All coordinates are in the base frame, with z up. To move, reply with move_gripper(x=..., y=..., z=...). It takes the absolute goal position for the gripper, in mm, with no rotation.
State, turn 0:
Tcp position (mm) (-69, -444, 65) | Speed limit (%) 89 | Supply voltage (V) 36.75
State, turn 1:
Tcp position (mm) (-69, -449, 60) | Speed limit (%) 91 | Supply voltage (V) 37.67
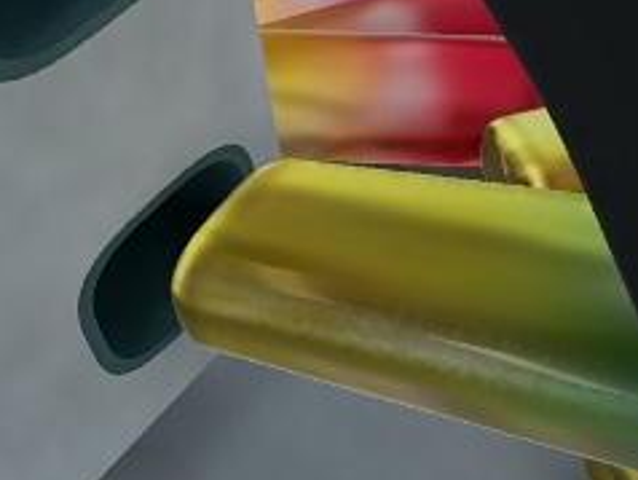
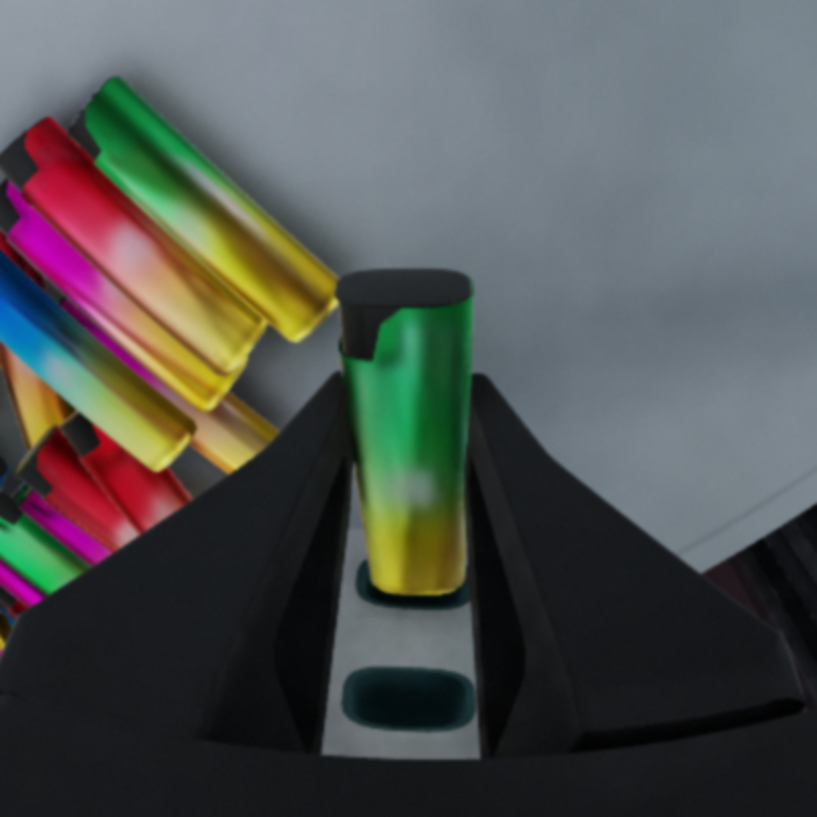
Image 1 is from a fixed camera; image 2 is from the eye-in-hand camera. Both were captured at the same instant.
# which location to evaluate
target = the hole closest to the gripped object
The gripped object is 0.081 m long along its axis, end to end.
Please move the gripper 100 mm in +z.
move_gripper(x=-69, y=-449, z=160)
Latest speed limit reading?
91%
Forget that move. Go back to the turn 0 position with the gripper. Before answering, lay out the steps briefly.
Now at (-69, -449, 60)
Move by (0, 5, 5)
x: -69 + 0 = -69
y: -449 + 5 = -444
z: 60 + 5 = 65
=> move_gripper(x=-69, y=-444, z=65)
